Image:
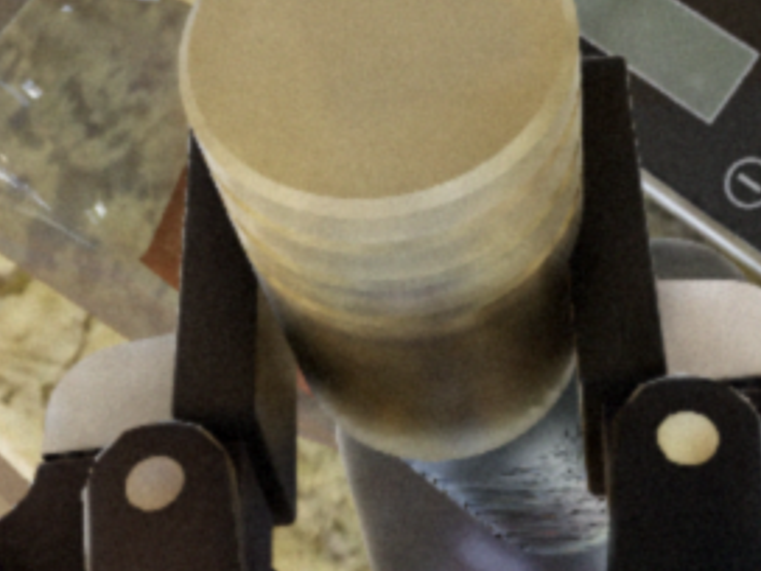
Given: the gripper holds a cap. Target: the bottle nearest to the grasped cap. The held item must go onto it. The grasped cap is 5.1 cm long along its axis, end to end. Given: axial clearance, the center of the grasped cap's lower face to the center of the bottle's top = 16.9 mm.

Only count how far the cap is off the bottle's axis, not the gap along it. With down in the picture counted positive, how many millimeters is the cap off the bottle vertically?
2 mm
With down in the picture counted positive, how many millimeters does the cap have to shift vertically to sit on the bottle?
-2 mm
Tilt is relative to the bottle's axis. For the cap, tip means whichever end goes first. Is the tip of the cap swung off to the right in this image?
No.
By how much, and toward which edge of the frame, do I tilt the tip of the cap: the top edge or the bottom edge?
8° toward the top edge
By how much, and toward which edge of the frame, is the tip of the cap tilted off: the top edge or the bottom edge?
8° toward the bottom edge
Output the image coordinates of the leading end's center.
(438, 325)
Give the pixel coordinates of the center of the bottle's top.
(469, 351)
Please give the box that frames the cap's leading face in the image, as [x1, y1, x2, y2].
[297, 201, 582, 461]
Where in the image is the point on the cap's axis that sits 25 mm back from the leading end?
(412, 205)
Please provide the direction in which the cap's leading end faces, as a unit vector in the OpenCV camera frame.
[0.10, 0.52, 0.85]
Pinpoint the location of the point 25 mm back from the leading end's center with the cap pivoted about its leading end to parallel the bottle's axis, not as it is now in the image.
(370, 243)
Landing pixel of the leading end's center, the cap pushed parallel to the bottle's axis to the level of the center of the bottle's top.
(475, 368)
